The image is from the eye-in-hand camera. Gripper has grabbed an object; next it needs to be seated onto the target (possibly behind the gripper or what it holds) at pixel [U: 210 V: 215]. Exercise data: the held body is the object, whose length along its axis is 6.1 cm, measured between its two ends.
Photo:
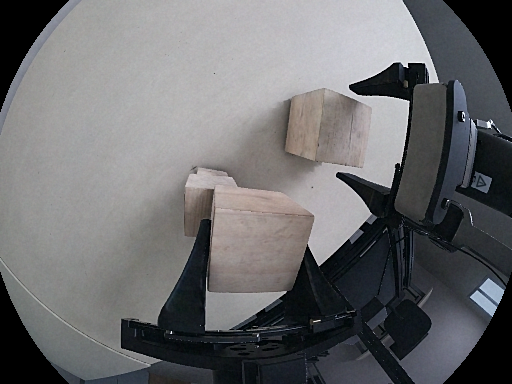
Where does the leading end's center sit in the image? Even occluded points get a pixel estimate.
(244, 220)
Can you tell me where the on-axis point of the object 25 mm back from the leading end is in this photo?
(249, 233)
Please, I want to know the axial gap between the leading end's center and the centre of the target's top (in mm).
7
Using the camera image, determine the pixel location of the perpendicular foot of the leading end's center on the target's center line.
(210, 218)
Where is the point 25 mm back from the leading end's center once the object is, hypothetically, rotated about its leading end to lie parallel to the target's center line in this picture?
(250, 235)
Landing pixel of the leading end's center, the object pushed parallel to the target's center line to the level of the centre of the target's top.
(242, 217)
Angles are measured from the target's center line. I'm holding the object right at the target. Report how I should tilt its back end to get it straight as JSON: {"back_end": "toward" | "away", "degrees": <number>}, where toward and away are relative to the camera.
{"back_end": "away", "degrees": 6}
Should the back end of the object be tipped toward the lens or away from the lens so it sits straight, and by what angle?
Away from the lens, 6°
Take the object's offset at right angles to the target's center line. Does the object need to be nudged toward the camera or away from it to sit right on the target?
Toward it
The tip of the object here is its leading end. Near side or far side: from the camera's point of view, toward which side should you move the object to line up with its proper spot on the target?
Near side
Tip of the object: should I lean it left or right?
Left.
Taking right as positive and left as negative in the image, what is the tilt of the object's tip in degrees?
2°
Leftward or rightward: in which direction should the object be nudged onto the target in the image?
Leftward
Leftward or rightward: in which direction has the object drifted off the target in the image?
Rightward
